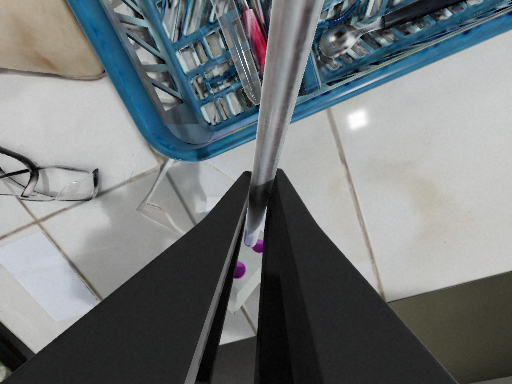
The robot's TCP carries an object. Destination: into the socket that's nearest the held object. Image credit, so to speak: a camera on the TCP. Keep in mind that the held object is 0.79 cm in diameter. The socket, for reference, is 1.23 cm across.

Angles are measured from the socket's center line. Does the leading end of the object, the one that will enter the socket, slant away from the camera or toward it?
away
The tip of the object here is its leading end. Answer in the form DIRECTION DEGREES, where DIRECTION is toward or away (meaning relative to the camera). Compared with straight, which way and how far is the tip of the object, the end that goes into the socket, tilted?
away 12
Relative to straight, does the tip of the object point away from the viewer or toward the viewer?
away
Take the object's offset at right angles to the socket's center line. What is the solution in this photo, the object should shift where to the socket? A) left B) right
A
